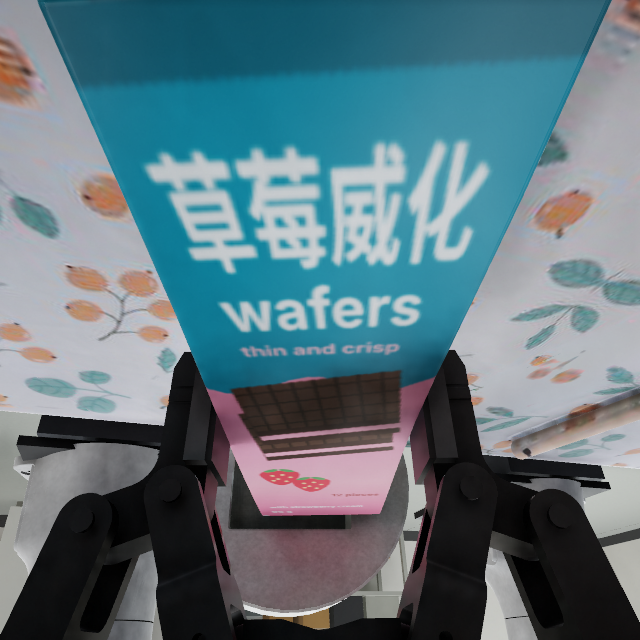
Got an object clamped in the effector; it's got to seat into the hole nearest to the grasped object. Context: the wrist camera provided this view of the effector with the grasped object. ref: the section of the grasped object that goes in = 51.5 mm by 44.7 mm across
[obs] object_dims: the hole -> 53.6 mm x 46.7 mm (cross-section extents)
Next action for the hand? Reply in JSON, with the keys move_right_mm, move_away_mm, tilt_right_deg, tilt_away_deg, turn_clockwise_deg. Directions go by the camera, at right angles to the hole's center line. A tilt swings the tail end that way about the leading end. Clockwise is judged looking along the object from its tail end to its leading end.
{"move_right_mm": -11.1, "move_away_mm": -7.5, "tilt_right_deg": 7, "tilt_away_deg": 3, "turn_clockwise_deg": 0}
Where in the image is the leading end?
(321, 464)
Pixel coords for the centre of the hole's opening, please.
(291, 475)
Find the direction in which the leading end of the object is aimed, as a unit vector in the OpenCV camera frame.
[0.00, 0.54, 0.84]
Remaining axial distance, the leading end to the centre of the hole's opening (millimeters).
4.6 mm
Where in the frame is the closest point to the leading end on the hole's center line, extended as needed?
(292, 471)
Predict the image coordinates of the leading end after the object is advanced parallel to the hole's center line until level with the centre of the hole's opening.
(319, 467)
